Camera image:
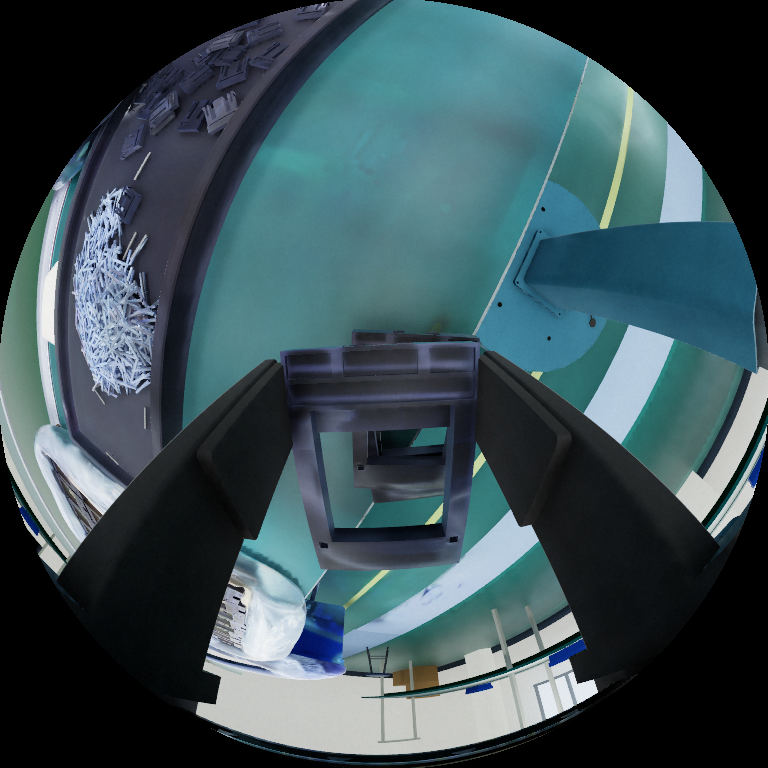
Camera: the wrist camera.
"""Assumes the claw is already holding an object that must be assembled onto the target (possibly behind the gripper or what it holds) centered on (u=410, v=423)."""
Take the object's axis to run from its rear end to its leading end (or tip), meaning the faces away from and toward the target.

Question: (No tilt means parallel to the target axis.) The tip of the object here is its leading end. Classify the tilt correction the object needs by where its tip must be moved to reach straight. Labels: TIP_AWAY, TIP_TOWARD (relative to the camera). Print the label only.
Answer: TIP_TOWARD
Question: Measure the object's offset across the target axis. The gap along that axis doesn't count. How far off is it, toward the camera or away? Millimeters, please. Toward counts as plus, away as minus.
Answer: +5 mm
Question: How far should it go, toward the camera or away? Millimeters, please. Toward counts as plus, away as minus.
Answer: -5 mm
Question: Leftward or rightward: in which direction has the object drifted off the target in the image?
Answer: Leftward
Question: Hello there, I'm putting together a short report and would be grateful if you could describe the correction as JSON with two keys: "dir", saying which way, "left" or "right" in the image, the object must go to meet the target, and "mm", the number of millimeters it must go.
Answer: {"dir": "right", "mm": 11}
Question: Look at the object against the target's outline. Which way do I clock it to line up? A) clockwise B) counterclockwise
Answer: A
